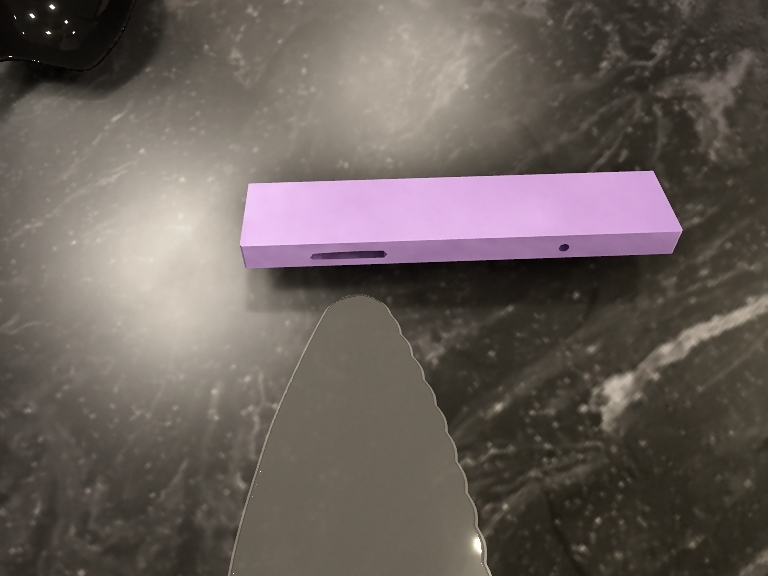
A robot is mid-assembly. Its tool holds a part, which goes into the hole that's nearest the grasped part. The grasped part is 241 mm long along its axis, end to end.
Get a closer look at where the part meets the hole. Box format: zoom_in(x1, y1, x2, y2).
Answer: zoom_in(160, 210, 490, 540)
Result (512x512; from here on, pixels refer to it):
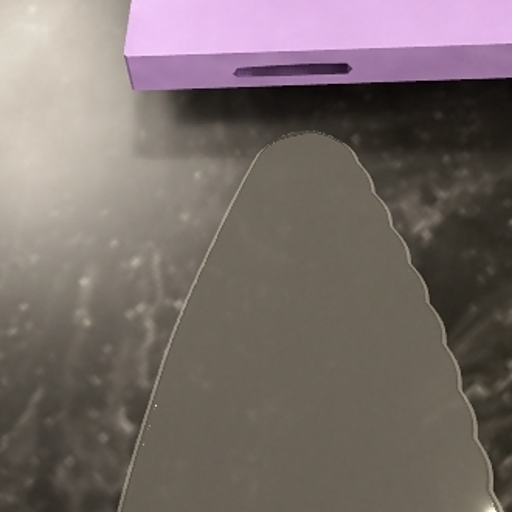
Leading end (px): (305, 129)
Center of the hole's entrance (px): (292, 70)
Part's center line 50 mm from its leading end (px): (307, 350)
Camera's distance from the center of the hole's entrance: 20.9 cm
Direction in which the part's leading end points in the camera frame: [-0.04, -0.75, 0.66]
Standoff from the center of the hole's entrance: 9 mm
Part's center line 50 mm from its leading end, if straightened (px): (309, 348)
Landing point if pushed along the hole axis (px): (304, 98)
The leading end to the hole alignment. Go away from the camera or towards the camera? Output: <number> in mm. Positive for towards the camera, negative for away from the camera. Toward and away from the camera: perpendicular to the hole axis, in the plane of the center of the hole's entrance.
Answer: 8
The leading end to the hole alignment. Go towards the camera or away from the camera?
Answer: Towards
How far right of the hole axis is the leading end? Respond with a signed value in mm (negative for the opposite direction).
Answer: 2
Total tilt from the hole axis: 1°
